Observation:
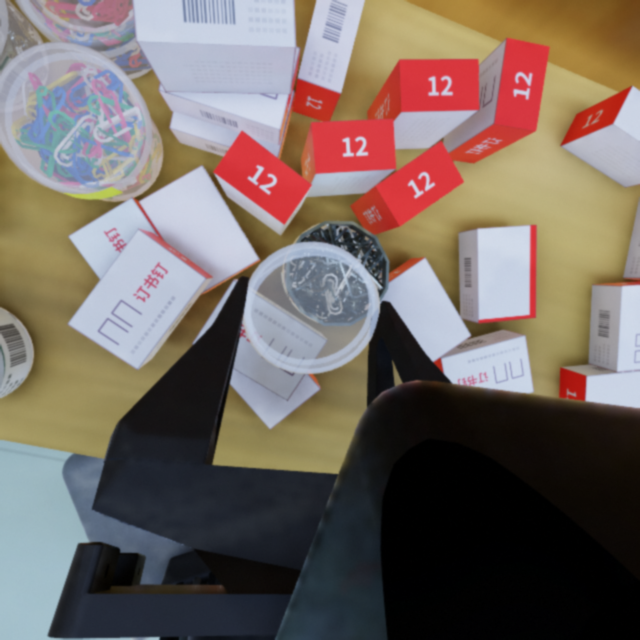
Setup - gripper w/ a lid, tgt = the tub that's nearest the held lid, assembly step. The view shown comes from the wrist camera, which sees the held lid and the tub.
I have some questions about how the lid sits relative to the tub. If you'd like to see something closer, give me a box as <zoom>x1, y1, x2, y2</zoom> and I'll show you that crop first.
<zoom>170, 170, 460, 460</zoom>
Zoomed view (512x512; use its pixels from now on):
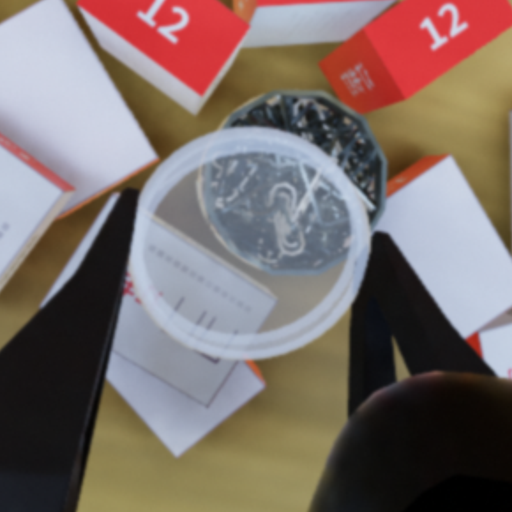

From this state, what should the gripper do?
Tilt the lid's back end 16 degrees up in the image, pivoting on its leading end. Shift the lid 15 mm right and 14 mm up in the image. Then push it straight on.

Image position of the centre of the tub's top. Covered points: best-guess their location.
[297, 184]

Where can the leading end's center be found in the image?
[248, 243]

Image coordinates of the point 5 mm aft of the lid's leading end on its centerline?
[250, 251]

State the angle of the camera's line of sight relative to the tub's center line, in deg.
10

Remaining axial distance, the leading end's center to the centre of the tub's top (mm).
Can't tell exactly when looking along the axis: about 12 to 31 mm. A side view would settle it.

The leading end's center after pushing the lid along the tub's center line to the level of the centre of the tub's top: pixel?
[241, 237]
